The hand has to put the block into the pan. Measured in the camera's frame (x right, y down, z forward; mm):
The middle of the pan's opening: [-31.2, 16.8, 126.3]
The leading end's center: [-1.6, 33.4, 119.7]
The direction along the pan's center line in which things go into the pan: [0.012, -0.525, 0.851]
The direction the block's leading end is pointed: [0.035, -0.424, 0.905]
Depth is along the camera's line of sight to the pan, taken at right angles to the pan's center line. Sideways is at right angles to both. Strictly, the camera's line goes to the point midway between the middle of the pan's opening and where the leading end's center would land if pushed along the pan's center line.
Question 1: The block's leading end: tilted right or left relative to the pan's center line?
Right
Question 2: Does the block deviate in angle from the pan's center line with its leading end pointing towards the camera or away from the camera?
Away
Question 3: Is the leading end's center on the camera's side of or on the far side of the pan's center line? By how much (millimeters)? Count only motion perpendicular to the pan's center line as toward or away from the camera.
4.6 mm to the far side
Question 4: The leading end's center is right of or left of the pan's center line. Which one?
Right
